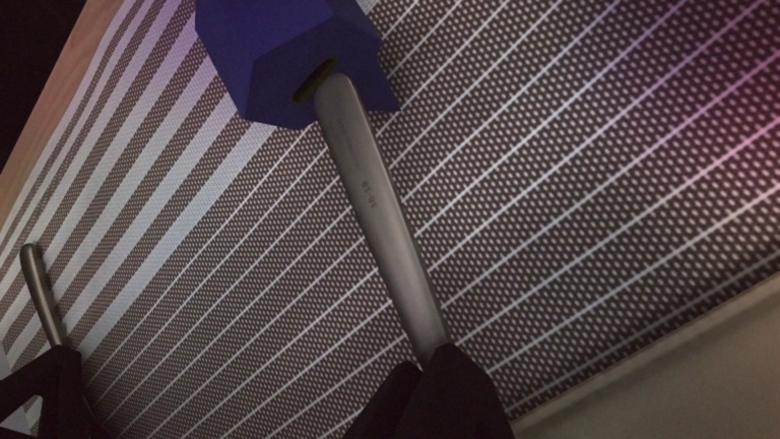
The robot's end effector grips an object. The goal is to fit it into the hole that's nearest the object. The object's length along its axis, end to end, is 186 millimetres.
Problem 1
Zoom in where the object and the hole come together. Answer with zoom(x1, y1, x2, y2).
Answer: zoom(190, 0, 500, 310)
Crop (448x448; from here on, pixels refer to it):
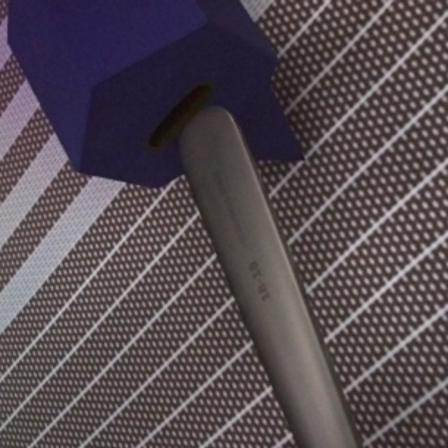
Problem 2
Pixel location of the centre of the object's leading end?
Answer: (197, 115)
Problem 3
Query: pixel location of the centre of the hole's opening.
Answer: (179, 116)
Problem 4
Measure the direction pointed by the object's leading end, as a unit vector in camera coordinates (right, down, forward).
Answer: [-0.36, -0.88, 0.29]
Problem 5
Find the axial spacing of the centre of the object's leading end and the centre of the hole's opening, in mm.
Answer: 7.2 mm
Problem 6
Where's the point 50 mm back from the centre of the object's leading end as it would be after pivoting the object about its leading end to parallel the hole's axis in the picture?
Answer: (344, 356)
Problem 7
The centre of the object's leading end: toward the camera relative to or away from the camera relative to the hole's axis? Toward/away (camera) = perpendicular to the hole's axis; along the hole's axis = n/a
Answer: toward
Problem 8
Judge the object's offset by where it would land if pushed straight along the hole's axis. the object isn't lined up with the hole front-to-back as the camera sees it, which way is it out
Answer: forward, toward the camera
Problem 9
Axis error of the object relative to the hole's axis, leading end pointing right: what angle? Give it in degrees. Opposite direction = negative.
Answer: 8
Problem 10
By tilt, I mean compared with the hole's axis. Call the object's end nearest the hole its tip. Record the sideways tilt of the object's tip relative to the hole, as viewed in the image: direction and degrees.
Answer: Right, 8°
